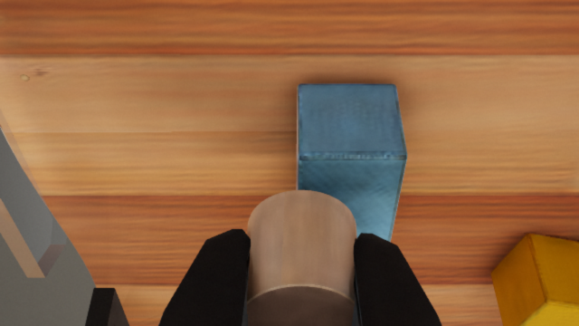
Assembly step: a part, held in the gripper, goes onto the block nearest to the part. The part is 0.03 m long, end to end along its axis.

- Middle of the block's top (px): (345, 226)
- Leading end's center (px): (301, 226)
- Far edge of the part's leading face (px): (304, 260)
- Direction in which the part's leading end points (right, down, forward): [0.02, -0.68, 0.74]
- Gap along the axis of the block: 9.0 mm
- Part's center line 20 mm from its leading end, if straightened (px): (302, 292)
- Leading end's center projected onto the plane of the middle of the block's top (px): (301, 200)

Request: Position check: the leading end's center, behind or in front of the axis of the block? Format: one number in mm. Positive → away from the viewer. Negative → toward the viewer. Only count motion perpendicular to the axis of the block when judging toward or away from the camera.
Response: -13.1

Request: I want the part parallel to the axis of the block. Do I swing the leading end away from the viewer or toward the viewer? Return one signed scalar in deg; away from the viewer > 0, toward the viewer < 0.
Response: -6

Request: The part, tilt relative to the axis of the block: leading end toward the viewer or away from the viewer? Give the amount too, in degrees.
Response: 6 degrees away
